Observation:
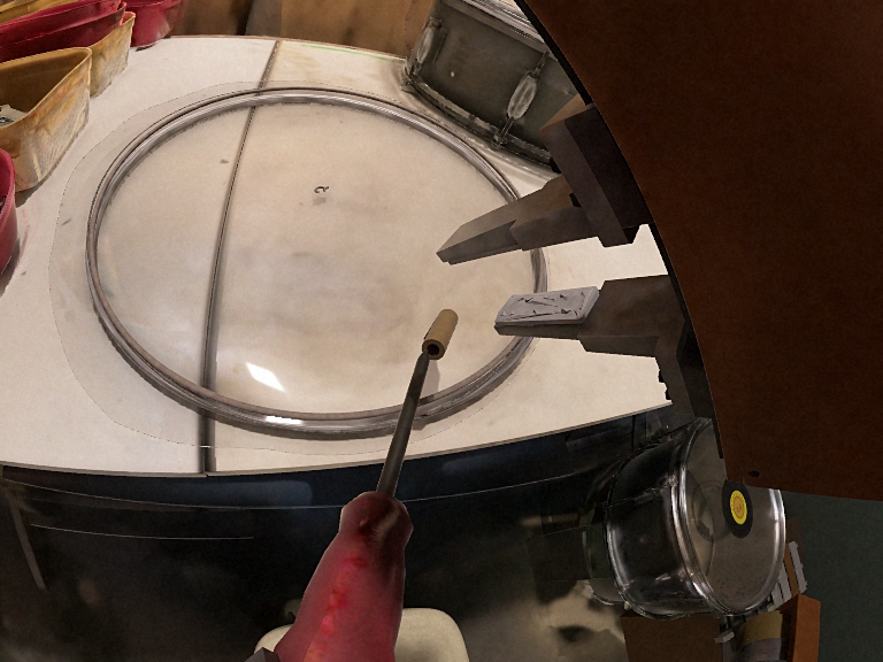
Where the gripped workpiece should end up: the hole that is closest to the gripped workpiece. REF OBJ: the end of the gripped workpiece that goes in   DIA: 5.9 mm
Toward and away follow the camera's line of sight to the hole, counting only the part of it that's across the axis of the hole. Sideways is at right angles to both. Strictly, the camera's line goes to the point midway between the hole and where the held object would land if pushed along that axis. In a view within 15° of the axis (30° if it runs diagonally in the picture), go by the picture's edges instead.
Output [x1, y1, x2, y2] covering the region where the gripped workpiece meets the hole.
[360, 290, 480, 410]
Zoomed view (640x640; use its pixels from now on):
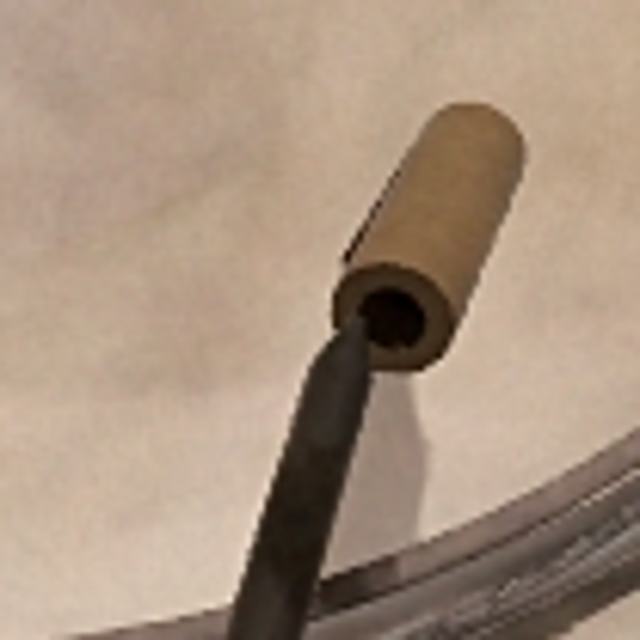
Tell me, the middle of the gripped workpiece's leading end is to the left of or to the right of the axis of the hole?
Left
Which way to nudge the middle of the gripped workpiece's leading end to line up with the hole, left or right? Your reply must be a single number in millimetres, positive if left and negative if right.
-2.8
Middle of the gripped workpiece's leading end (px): (356, 322)
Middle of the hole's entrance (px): (391, 319)
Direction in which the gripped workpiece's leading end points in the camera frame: [0.12, -0.49, 0.87]
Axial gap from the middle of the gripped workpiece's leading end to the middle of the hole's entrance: 2.6 mm
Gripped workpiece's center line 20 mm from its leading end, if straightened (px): (300, 431)
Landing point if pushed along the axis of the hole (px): (363, 309)
